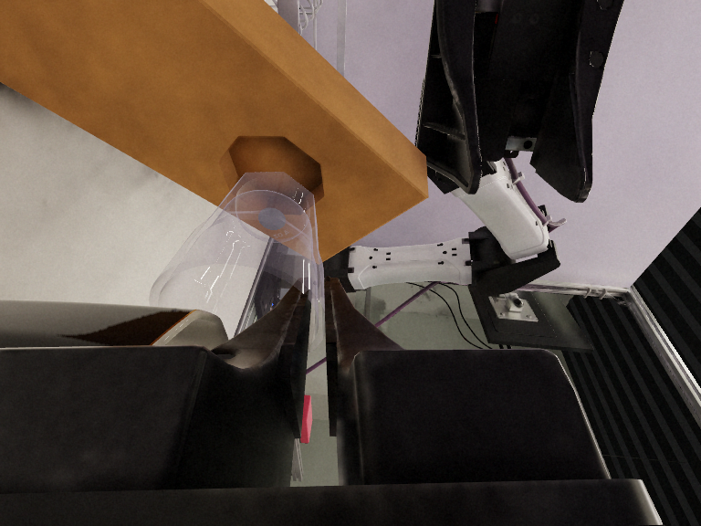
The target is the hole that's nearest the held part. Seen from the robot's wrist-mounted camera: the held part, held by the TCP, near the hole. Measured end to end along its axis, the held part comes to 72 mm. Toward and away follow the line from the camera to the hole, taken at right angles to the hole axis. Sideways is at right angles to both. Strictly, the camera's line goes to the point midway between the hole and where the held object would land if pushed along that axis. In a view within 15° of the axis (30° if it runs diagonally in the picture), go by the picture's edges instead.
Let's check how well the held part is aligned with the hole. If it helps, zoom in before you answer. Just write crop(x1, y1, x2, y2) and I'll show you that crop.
crop(90, 60, 400, 370)
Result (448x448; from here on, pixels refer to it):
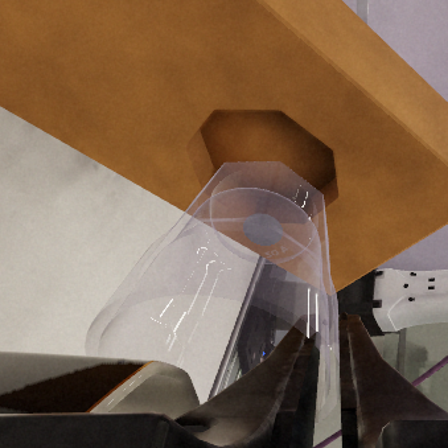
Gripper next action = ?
Tilt the held part's back end 12.2 degrees away from the camera, pivoting on its leading end. Move the held part 4 mm left and 13 mm towards the camera. Then guide it straight in.
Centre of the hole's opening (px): [264, 172]
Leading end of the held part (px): [264, 216]
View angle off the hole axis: 44.1 degrees
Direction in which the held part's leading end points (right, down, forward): [0.01, -0.68, 0.73]
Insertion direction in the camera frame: [0.08, -0.81, 0.58]
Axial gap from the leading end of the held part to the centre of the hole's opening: 7 mm
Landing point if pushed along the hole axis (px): [268, 202]
